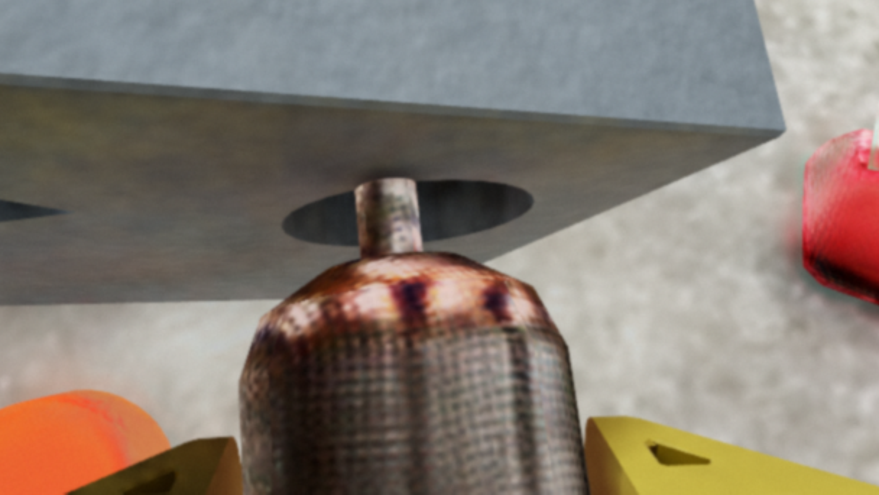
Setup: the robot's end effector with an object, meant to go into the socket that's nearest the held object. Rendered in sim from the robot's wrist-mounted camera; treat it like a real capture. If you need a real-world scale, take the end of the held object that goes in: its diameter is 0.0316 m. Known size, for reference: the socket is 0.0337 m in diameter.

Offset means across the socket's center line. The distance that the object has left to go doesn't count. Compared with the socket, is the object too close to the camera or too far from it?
Too close

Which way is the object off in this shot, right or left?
It's off to the left.

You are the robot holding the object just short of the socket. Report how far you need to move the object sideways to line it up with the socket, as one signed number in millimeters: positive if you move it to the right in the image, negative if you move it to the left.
+2.3 mm

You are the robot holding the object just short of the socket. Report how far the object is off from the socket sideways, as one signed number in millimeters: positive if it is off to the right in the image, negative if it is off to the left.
-2.3 mm
